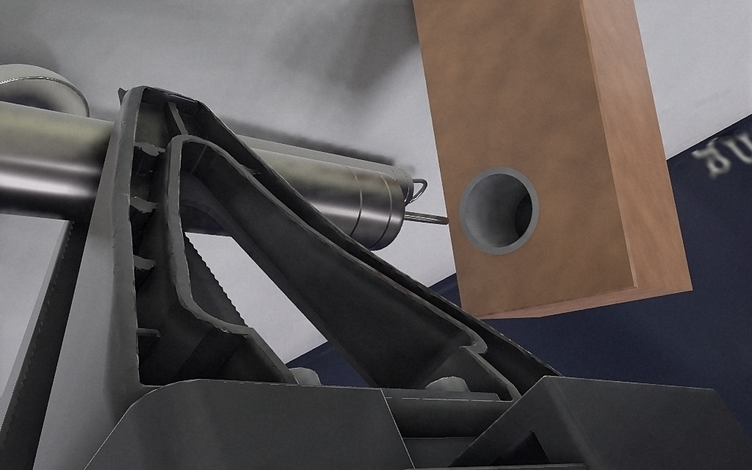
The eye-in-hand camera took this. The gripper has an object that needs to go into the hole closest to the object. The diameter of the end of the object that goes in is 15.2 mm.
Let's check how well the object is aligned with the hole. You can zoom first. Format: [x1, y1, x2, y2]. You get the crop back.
[320, 70, 690, 440]
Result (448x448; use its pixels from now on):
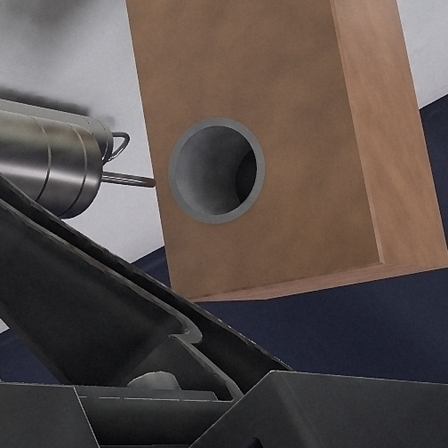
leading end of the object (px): (142, 182)
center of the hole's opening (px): (215, 170)
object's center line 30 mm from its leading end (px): (8, 162)
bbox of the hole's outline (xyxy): [175, 125, 256, 215]
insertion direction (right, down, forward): [0.55, 0.06, 0.83]
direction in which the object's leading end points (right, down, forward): [0.72, 0.09, 0.69]
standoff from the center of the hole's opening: 23.4 mm
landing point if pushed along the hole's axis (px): (204, 191)
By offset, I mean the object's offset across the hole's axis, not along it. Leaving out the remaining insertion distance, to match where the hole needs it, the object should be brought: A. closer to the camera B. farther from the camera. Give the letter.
A
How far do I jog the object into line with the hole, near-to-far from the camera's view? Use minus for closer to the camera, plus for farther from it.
-1.5 mm
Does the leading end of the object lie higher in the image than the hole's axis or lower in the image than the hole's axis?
lower
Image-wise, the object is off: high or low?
Low
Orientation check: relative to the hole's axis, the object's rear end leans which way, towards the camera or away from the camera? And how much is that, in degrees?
away, 13°
